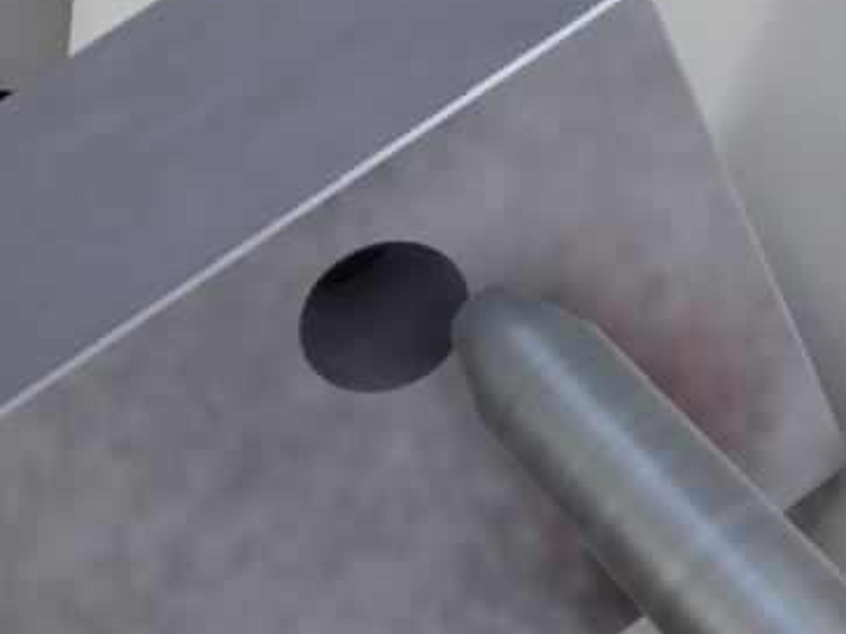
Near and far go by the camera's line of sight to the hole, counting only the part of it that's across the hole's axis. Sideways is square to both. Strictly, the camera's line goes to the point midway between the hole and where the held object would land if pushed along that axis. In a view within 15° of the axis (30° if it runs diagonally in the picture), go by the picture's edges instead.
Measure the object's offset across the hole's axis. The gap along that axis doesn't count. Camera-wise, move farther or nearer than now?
Farther

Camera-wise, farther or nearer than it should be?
Nearer

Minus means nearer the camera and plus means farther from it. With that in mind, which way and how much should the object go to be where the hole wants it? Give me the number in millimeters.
+4.1 mm

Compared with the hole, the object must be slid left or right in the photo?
Left

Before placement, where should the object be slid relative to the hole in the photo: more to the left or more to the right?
It should be slid more to the left.

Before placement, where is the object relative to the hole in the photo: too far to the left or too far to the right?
It's too far to the right.

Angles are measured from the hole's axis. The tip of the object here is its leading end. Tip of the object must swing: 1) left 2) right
2

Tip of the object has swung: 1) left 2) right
1

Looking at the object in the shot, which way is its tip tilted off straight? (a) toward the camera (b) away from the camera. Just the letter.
a

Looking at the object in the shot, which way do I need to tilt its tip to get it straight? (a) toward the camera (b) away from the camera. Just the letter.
b
